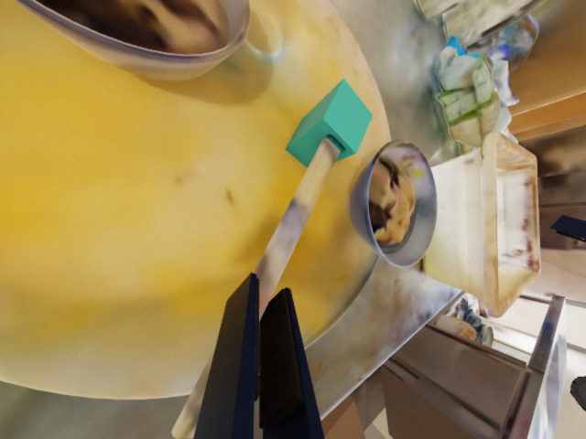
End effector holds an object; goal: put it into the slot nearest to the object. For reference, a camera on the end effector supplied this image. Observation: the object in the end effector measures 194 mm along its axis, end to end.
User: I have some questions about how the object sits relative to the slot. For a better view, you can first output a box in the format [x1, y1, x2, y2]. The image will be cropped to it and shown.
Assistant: [280, 120, 390, 230]
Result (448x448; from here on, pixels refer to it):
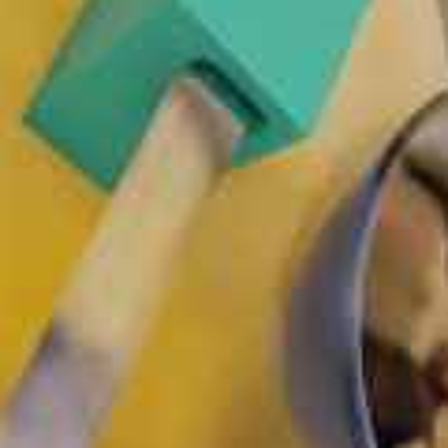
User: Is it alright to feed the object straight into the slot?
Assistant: No. Move the object 2.0 mm right and 1.8 mm towards the camera. Then push it straight in.
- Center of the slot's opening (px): (223, 98)
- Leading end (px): (208, 108)
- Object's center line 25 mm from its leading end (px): (157, 211)
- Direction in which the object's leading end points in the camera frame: [0.43, -0.87, 0.24]
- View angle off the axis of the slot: 49.7°
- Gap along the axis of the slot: 1.9 mm
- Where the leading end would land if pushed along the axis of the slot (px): (211, 100)
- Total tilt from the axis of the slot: 0.6°
